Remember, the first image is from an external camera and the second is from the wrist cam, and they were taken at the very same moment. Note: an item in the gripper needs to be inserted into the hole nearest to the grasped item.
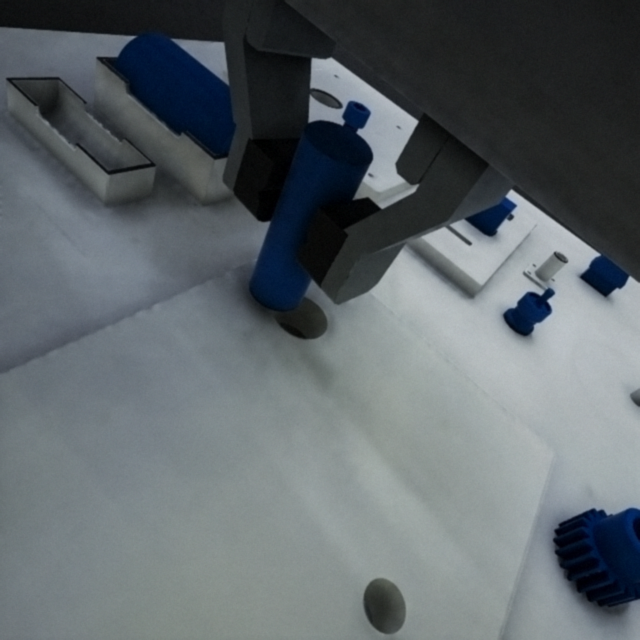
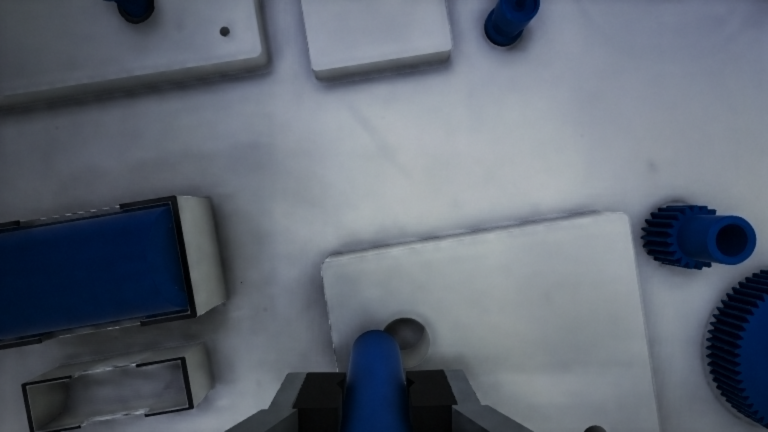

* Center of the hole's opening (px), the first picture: (300, 315)
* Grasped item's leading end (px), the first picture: (275, 291)
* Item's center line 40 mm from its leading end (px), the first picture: (325, 174)
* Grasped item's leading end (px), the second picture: (375, 352)
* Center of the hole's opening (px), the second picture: (404, 342)
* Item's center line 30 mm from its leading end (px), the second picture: (375, 418)
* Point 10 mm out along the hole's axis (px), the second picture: (407, 356)
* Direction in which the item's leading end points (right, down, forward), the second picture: [-0.03, -0.08, 1.00]
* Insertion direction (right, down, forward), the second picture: [-0.02, -0.02, 1.00]
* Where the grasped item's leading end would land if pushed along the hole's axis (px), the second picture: (375, 350)
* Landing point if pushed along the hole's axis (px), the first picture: (274, 294)
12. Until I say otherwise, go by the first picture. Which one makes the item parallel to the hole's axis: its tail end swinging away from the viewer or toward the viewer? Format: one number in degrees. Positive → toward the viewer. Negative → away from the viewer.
-4
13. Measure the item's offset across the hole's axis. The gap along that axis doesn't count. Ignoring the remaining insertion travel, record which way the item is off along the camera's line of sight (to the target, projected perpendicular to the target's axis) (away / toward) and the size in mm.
Away, 2.9 mm
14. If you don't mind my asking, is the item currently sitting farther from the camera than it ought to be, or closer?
farther
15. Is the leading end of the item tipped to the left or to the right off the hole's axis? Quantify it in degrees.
Right, 1°
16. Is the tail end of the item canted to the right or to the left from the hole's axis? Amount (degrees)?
Left, 1°
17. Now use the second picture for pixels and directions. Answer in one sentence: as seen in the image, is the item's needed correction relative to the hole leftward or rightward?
Its needed correction is rightward.
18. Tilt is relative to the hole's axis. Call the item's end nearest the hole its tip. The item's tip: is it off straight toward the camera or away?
Toward, by 4°.
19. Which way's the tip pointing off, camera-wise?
Toward the camera.
